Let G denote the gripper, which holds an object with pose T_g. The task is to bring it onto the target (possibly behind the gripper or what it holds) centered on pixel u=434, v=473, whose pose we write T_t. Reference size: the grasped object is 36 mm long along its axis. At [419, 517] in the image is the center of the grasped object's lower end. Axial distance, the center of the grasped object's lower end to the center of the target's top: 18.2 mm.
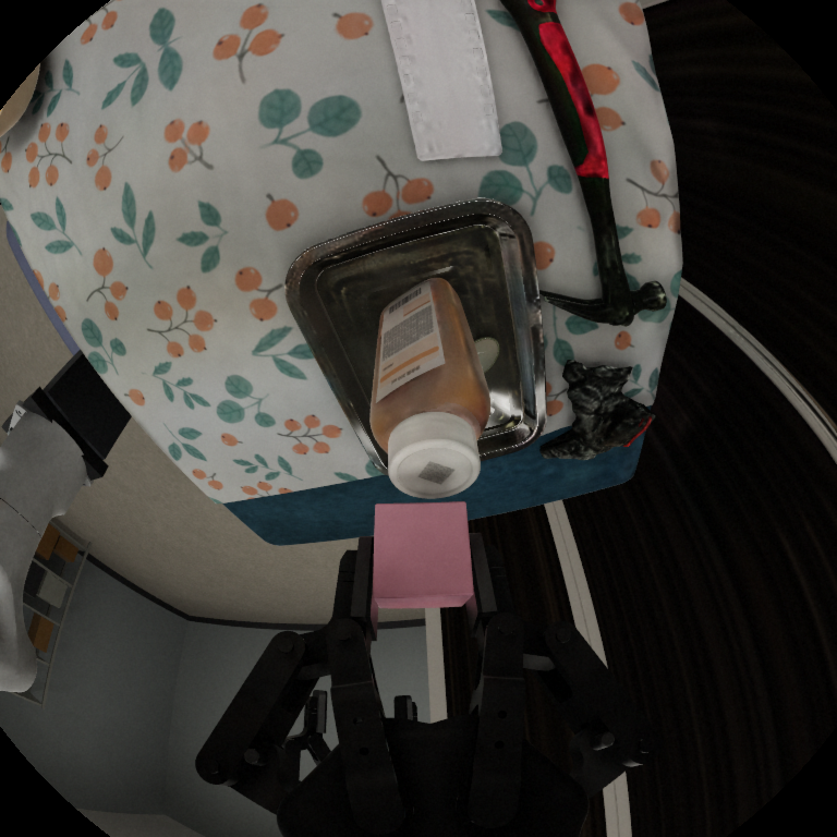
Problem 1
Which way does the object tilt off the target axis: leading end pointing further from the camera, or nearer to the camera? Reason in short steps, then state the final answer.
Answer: Leading end at [419, 517]
30 mm back along its center line: [421, 588]
If it were straight, that would be at [422, 584]
The difference has a component of 4.6 px further from the camera
At about 0.89 px/mm, that's 4.6 / 0.89 = 5.2 mm
Its rear end leans asin(5.2 / 30) = 10° that way, so its leading end points nearer to the camera
Answer: nearer
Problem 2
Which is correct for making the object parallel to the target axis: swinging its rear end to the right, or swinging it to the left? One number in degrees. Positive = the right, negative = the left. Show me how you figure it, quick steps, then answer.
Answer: Leading end at [419, 517]
30 mm back along its center line: [421, 588]
If it were straight, that would be at [422, 584]
The difference has a component of 1.6 px to the left
At about 2.64 px/mm, that's 1.6 / 2.64 = 0.6 mm
Its rear end leans asin(0.6 / 30) = 1° that way, so its leading end points to the right
Answer: 1
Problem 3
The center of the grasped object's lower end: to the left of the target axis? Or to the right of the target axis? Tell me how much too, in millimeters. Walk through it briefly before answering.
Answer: Leading end at [419, 517], target at [434, 473]
Gap along the axis ≈ 18.2 mm
Pushed straight on, it lands at [417, 483]
Its miss has a component of 17.7 px to the left
Scale that way ≈ 2.26 px/mm
Offset = 17.7 / 2.26 = 7.8 mm
Answer: 7.8 mm left
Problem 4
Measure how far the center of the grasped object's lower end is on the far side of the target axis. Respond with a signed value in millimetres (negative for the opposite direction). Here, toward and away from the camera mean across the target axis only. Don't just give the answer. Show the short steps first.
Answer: Leading end at [419, 517], target at [434, 473]
Gap along the axis ≈ 18.2 mm
Pushed straight on, it lands at [417, 483]
Its miss has a component of 8.4 px further from the camera
Scale that way ≈ 1.37 px/mm
Offset = 8.4 / 1.37 = 6.1 mm
Answer: 6.1
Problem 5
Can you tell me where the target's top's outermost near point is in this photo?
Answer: [433, 441]
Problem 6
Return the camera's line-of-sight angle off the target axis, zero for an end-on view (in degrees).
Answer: 52
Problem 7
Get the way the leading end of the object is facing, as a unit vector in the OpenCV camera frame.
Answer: [-0.02, -0.80, 0.61]
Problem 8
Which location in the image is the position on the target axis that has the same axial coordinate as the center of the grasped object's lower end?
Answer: [437, 508]
